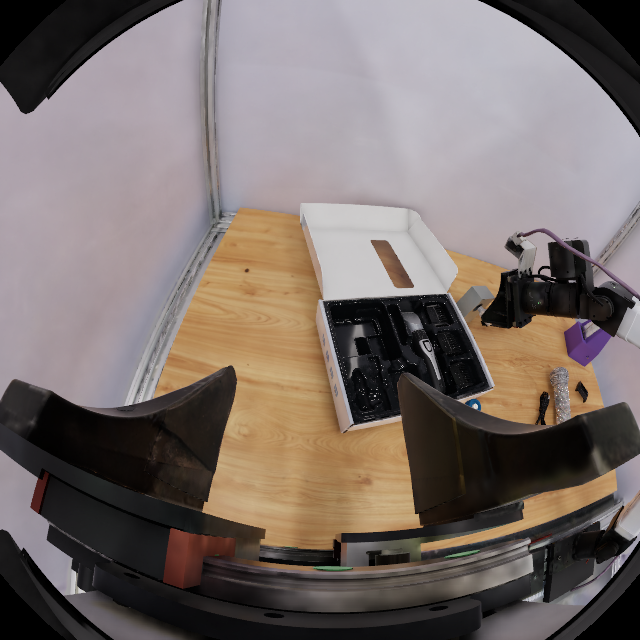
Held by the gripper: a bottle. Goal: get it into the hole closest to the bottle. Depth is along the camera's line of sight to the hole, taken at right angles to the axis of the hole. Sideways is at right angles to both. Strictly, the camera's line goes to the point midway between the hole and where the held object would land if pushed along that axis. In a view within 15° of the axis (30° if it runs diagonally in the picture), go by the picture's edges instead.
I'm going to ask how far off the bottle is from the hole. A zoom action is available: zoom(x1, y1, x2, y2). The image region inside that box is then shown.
zoom(430, 240, 530, 340)
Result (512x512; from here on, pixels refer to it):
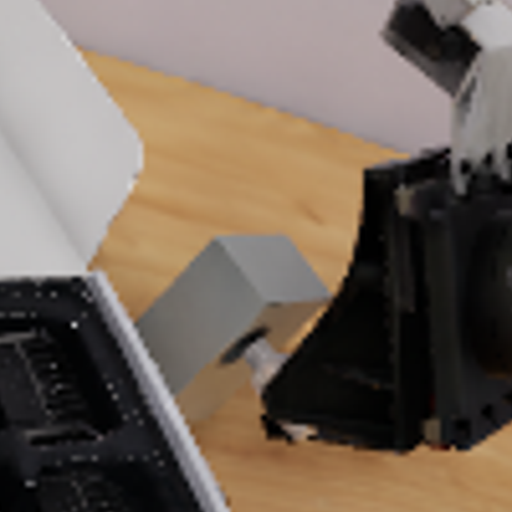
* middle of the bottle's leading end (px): (252, 347)
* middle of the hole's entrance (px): (243, 346)
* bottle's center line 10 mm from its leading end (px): (267, 366)
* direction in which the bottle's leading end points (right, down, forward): [-0.41, -0.76, 0.50]
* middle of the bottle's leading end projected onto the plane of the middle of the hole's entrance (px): (249, 342)
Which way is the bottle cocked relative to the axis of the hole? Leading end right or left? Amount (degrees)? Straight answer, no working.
left, 3°
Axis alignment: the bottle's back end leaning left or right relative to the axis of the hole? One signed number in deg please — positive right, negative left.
3
